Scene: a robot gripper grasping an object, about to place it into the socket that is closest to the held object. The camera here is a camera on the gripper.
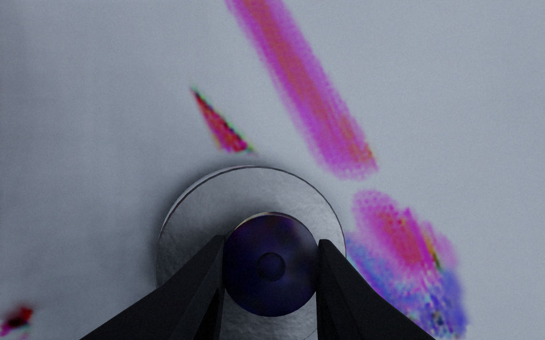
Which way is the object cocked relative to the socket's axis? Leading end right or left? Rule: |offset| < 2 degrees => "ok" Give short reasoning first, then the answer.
Leading end at (271, 257)
10 mm back along its center line: (270, 265)
If it were straight, that would be at (279, 266)
The difference has a component of 8.6 px left
At about 3.58 px/mm, that's 8.6 / 3.58 = 2.4 mm
Its rear end leans asin(2.4 / 10) = 14° that way, so its leading end points right
So: right
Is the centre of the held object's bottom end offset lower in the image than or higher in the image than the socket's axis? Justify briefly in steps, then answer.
Leading end at (271, 257), socket at (255, 263)
Gap along the axis ≈ 12.7 mm
Pushed straight in, it lands at (263, 248)
Its miss has a component of 15.0 px up in the image
Scale that way ≈ 3.02 px/mm
Offset = 15.0 / 3.02 = 5.0 mm
So: higher
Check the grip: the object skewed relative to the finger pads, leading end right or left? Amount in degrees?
right, 1 degree
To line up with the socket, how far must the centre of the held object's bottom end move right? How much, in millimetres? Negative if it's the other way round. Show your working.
Leading end at (271, 257), socket at (255, 263)
Gap along the axis ≈ 12.7 mm
Pushed straight in, it lands at (263, 248)
Its miss has a component of 7.5 px right
Scale that way ≈ 3.0 px/mm
Offset = 7.5 / 3.0 = 2.5 mm
So: -2.5
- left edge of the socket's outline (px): (212, 266)
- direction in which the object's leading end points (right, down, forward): [0.02, 0.00, 1.00]
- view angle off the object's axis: 13 degrees
